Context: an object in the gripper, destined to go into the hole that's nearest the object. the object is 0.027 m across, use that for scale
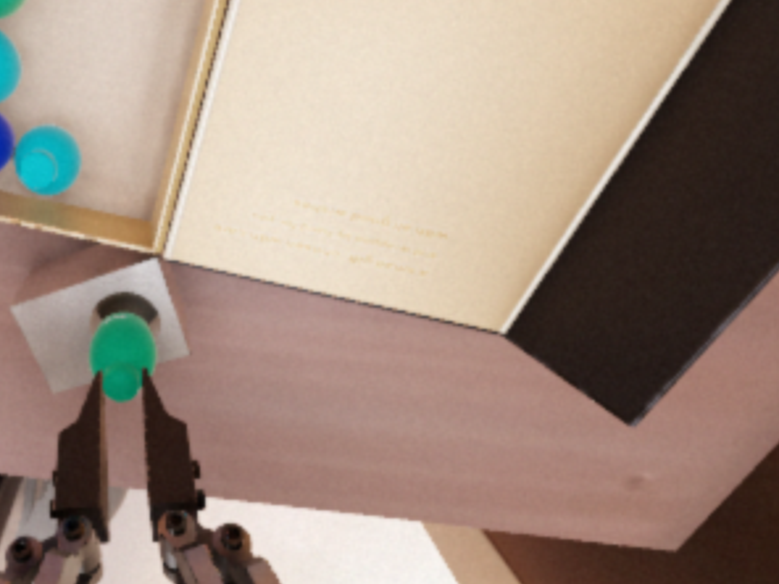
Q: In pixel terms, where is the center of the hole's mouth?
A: [124, 325]
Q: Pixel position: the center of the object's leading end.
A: [123, 335]
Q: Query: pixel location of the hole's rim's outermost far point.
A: [121, 356]
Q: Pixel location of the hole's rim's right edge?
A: [160, 329]
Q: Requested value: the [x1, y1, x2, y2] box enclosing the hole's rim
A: [89, 292, 160, 356]
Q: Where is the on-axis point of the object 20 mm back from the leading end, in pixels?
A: [122, 358]
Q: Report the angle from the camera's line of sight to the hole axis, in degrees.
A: 26
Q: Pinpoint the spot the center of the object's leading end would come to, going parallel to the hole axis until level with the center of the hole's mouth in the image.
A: [124, 333]
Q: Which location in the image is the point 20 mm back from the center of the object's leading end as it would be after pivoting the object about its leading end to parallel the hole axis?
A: [121, 359]
